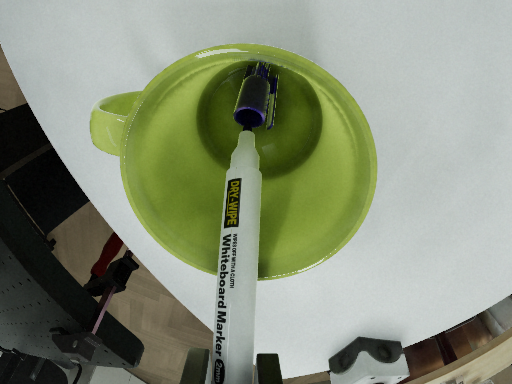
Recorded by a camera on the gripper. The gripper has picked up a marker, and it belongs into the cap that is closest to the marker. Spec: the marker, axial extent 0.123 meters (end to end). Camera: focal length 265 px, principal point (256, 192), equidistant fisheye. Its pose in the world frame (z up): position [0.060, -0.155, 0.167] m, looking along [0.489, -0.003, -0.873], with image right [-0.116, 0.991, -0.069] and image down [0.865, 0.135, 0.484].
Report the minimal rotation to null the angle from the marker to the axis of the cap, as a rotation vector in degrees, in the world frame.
[5, 0, -4]
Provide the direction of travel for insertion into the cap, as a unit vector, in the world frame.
[-0.59, 0.03, -0.81]
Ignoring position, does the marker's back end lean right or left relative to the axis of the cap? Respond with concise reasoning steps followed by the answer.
Leading end at (248, 123)
50 mm back along its center line: (240, 222)
If it were straight, that would be at (227, 221)
The difference has a component of 13.5 px right
At about 2.54 px/mm, that's 13.5 / 2.54 = 5.3 mm
Its back end leans asin(5.3 / 50) = 6° that way, so its leading end points left
=> Right
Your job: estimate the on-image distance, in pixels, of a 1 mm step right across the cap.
2.1
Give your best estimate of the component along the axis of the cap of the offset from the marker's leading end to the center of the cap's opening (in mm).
1.6 mm
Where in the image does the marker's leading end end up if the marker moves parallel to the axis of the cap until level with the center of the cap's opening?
(248, 120)
